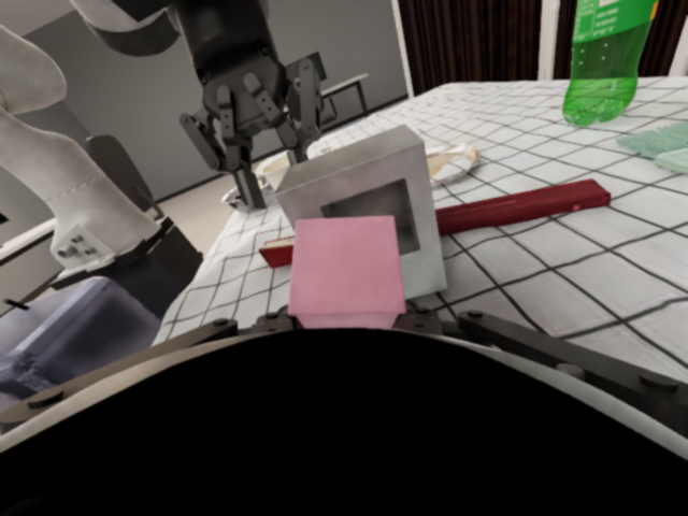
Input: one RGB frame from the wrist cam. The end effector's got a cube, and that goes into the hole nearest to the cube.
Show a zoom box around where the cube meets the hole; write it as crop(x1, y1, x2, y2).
crop(200, 100, 470, 370)
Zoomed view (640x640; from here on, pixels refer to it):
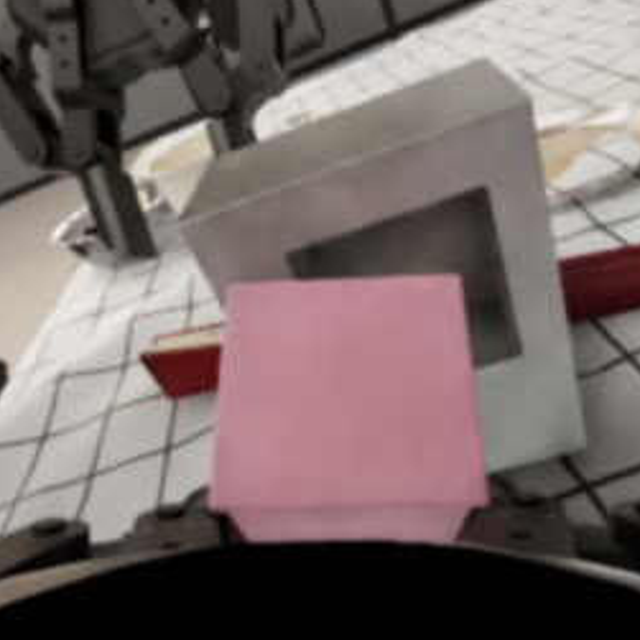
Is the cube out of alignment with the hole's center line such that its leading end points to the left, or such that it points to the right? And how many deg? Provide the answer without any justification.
right, 3°
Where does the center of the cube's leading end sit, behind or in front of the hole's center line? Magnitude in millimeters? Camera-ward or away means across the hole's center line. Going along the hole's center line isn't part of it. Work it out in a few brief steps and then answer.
Leading end at (346, 336), hole at (410, 307)
Gap along the axis ≈ 15.2 mm
Pushed straight in, it lands at (345, 306)
Its miss has a component of 8.4 px toward the viewer
Scale that way ≈ 3.22 px/mm
Offset = 8.4 / 3.22 = 2.6 mm
So: in front, 2.6 mm
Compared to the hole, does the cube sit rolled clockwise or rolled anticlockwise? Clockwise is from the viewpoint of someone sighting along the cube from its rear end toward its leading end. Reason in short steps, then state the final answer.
Across its leading end, its midline runs from (246, 340) to (447, 333)
Matched to the hole, that would run from (255, 354) to (446, 317)
So it's rolled about 17° clockwise
So: clockwise
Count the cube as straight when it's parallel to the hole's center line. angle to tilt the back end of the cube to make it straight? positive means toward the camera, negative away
+26°
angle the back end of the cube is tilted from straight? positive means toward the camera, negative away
-26°
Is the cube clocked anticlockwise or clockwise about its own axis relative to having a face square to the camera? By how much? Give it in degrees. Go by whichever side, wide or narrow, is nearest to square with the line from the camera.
anticlockwise, 1°
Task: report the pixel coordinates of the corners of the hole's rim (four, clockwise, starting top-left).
(283, 253), (487, 184), (524, 355), (350, 404)
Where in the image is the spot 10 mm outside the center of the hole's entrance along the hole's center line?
(414, 326)
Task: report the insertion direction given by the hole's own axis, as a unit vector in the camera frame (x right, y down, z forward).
[-0.01, -0.59, 0.81]
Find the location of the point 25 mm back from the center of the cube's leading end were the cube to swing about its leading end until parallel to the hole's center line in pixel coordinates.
(348, 398)
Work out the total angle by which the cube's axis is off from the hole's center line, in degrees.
26°
